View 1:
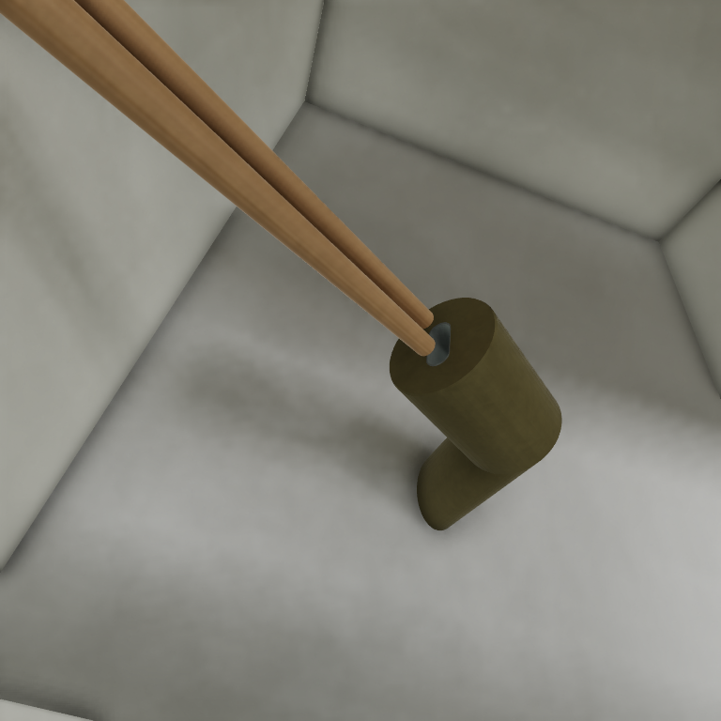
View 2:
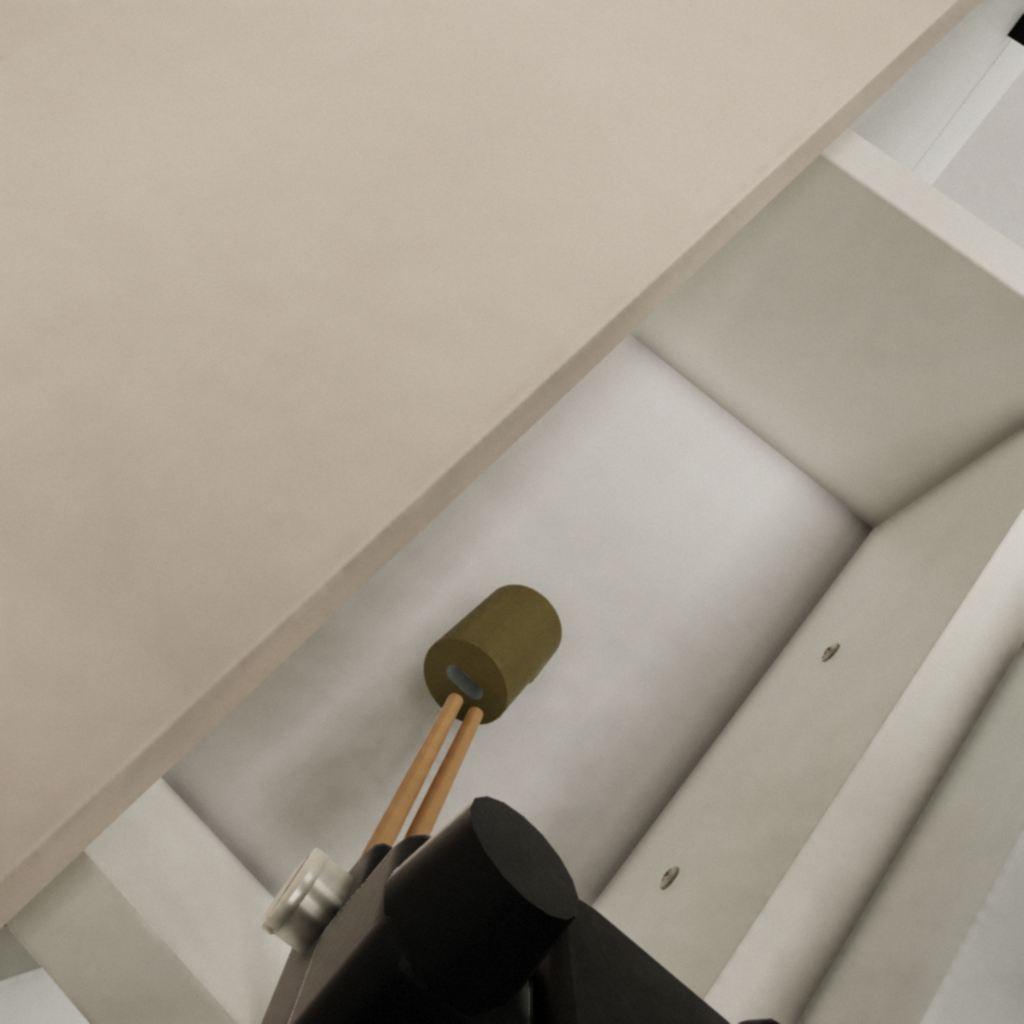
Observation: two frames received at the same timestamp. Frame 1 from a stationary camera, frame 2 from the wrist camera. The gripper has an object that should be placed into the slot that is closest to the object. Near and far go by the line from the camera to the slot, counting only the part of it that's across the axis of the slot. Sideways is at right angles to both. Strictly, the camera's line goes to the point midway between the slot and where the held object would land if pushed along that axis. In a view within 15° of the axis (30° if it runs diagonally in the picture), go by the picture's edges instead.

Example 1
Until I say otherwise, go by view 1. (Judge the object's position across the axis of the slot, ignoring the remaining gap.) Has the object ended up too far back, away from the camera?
No

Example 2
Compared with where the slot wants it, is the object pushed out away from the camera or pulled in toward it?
Pulled in

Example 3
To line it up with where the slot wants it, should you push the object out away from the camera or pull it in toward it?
Push out

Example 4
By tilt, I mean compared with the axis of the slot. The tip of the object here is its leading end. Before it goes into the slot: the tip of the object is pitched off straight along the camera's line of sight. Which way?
Away from the lens

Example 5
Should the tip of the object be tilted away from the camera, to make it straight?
No
